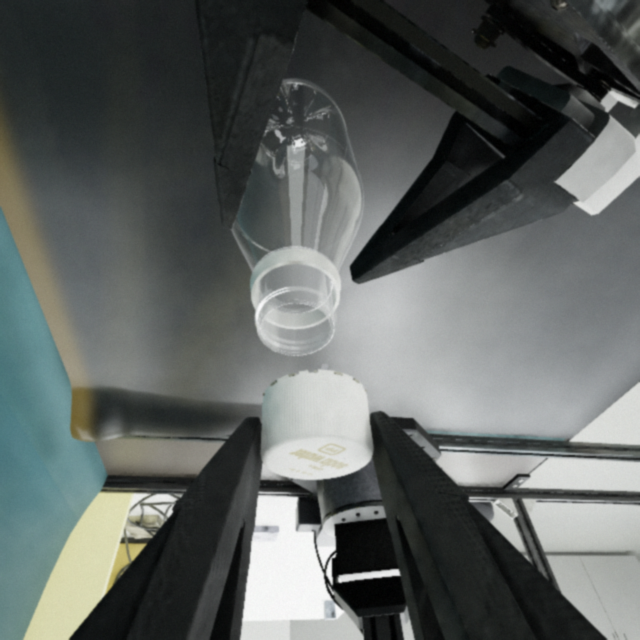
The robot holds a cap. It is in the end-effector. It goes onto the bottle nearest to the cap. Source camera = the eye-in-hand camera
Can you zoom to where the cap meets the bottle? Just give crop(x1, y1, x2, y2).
crop(170, 260, 430, 520)
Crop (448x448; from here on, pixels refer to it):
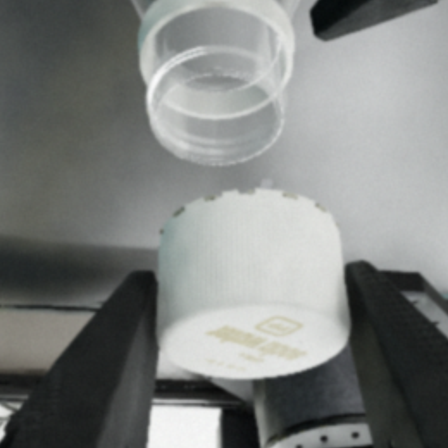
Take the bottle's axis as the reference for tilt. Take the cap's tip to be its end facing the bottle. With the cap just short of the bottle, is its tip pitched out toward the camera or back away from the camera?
Out toward the camera
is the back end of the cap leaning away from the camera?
yes
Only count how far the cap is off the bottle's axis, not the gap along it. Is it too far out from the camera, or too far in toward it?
Too far out from the camera, 9 mm.
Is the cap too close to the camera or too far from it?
Too far
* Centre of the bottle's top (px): (217, 120)
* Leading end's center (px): (249, 239)
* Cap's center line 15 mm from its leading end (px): (253, 324)
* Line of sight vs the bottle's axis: 45 deg
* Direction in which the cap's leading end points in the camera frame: [-0.05, -0.74, 0.67]
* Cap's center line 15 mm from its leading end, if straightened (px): (253, 320)
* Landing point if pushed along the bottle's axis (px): (245, 153)
